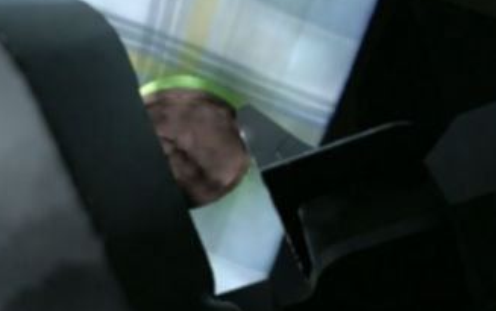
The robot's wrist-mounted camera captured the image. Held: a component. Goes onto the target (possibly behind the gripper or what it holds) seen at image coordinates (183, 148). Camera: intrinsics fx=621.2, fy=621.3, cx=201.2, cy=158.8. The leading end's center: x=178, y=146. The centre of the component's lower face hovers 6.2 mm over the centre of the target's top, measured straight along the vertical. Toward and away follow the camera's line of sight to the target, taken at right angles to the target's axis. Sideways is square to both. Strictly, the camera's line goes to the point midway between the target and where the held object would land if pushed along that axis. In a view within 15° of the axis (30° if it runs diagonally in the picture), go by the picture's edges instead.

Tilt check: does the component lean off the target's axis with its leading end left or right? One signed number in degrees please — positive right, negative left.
-11
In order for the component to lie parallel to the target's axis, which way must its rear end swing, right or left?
left
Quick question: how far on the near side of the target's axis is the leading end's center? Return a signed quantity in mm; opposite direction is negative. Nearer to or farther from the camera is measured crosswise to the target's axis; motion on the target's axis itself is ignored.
3.7
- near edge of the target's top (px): x=208, y=90
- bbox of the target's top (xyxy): [117, 83, 253, 205]
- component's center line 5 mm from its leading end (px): x=177, y=155
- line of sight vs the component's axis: 31°
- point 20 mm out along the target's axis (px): x=169, y=182
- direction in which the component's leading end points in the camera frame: [-0.01, -0.53, 0.85]
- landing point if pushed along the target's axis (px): x=182, y=136
